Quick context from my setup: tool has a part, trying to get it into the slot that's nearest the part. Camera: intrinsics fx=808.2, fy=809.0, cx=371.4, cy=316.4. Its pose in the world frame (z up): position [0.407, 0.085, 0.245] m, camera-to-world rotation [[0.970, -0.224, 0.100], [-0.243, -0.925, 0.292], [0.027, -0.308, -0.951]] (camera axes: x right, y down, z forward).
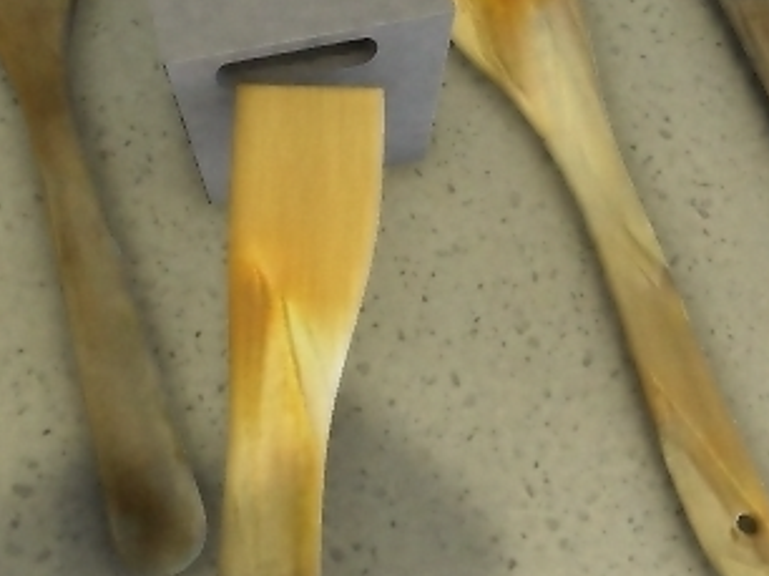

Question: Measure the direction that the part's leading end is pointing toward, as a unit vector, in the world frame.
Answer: [0.24, 0.97, -0.02]
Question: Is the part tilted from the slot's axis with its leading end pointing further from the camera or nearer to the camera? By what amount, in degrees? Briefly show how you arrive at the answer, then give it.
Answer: If it were straight, the part would be seen about 57° from end-on
It's seen about 55° from end-on
Its tail end leans 57 - 55 = 2° nearer to the camera, so its leading end points further from the camera
Answer: 2 degrees further
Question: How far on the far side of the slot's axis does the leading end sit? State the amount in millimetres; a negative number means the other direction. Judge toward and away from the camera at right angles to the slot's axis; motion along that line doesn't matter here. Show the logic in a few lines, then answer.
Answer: Leading end at [310, 87], slot at [297, 64]
Gap along the axis ≈ 6.0 mm
Pushed straight in, it lands at [305, 68]
Its miss has a component of 6.1 px further from the camera
Scale that way ≈ 2.32 px/mm
Offset = 6.1 / 2.32 = 2.6 mm
Answer: +2.6
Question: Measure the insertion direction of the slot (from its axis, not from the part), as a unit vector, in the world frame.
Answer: [0.00, 1.00, 0.00]
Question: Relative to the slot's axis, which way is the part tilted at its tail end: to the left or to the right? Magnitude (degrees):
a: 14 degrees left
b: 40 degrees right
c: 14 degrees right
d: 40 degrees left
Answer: a
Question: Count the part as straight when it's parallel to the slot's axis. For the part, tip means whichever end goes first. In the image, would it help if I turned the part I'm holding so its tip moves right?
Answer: No
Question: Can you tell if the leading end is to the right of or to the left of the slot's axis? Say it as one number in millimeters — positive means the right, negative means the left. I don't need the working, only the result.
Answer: +1.7
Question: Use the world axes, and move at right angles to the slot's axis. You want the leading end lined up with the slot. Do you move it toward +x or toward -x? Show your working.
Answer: Move to the right ≈ -1.7 mm, along [1.00, 0.00, 0.10]
Move further from the camera ≈ -2.6 mm, along [0.10, 0.00, -1.00]
x: -1.7 × 1.0 + -2.6 × 0.1 = -2.0 mm
Answer: -x
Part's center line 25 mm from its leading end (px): [308, 173]
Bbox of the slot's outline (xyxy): [215, 38, 377, 88]
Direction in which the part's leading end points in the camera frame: [-0.01, -0.95, 0.33]
